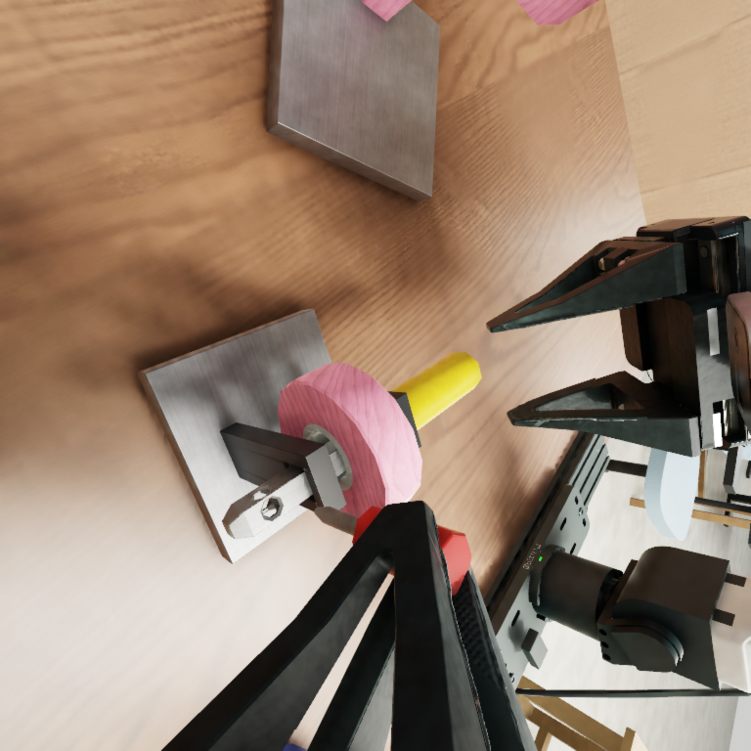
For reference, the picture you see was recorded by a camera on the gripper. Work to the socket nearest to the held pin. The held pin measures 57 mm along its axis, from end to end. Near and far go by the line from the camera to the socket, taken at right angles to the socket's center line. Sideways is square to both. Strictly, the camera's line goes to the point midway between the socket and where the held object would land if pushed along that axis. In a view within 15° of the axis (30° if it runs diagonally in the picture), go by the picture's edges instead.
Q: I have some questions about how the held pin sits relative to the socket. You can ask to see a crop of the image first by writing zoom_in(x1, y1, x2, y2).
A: zoom_in(220, 370, 410, 560)
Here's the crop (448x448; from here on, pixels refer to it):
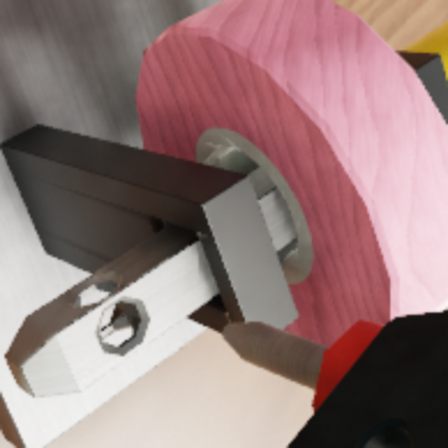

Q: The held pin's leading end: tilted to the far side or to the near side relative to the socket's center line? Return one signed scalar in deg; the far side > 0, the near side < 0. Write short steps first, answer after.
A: If it were straight, the held pin would be seen about 38° from end-on
It's seen about 39° from end-on
Its rear end leans 39 - 38 = 1° to the far side, so its leading end points to the near side
So: -1

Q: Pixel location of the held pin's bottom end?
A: (228, 331)

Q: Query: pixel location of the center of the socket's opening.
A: (123, 325)

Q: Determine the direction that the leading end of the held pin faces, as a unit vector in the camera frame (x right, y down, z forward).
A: [-0.68, 0.00, 0.73]

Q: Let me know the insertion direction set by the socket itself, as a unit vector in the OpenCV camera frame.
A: [-0.66, -0.02, 0.75]

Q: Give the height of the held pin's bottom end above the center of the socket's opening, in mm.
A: 24.3

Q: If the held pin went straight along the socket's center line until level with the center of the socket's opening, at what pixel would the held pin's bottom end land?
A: (143, 293)

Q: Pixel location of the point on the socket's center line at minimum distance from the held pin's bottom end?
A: (207, 368)

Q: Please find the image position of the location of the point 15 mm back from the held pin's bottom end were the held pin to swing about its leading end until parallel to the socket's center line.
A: (292, 360)
